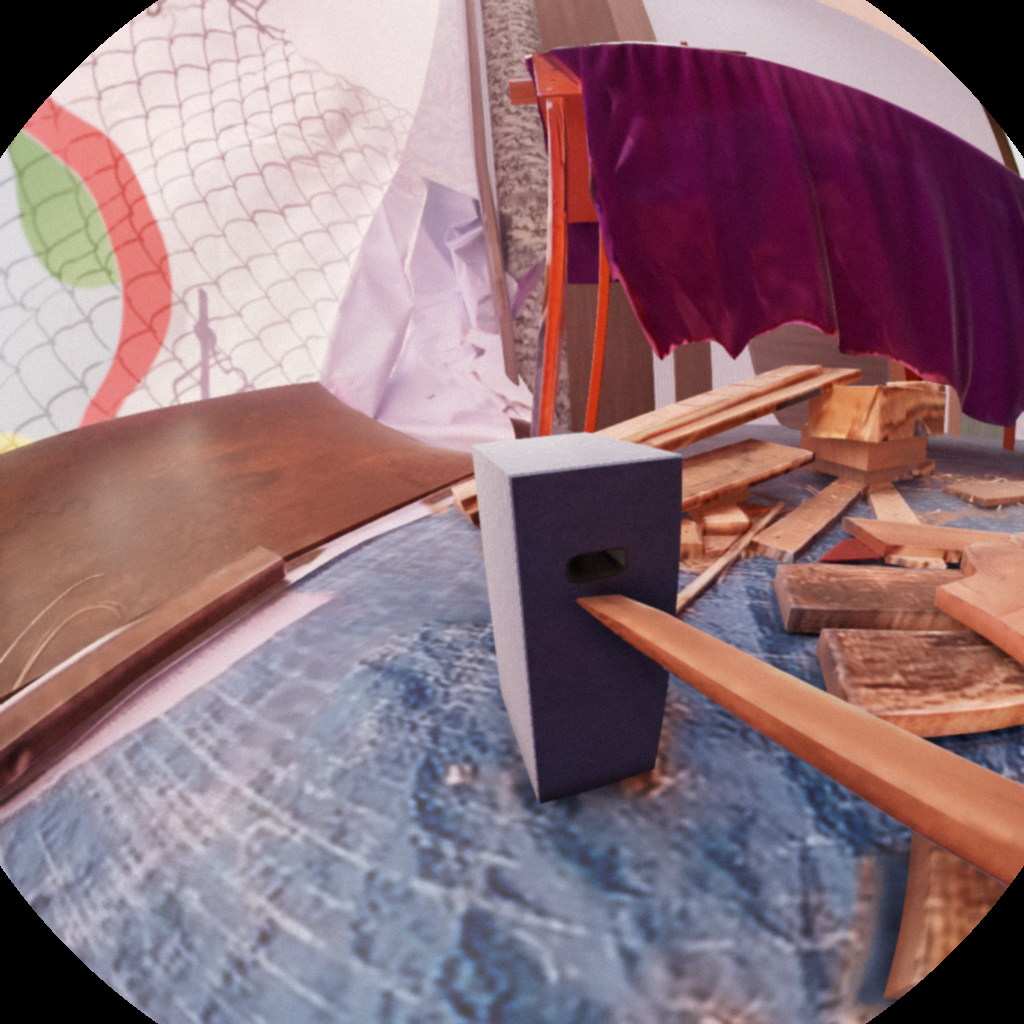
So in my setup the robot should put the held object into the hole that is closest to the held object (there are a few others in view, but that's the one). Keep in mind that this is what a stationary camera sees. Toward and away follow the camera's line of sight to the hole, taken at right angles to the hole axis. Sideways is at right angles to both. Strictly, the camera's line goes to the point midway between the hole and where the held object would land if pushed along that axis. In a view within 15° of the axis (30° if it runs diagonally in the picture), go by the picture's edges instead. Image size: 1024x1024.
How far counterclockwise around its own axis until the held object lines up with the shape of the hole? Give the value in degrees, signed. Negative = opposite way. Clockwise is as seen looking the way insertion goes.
12

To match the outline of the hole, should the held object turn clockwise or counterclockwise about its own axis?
counterclockwise

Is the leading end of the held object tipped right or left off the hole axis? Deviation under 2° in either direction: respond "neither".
left

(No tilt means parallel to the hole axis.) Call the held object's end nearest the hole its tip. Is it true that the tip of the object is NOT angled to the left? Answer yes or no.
no

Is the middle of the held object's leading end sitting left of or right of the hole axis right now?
left

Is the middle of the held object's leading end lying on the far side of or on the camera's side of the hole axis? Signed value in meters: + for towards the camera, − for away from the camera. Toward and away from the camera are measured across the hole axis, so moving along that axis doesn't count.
-0.0042

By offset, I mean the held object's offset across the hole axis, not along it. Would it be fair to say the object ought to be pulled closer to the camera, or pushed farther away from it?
pulled
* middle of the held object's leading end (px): (598, 597)
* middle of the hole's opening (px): (597, 565)
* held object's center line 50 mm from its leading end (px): (824, 735)
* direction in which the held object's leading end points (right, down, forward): [-0.37, -0.17, 0.91]
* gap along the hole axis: 0.0020 m
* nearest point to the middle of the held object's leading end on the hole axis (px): (601, 569)
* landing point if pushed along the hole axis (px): (594, 593)
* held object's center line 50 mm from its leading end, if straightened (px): (770, 787)
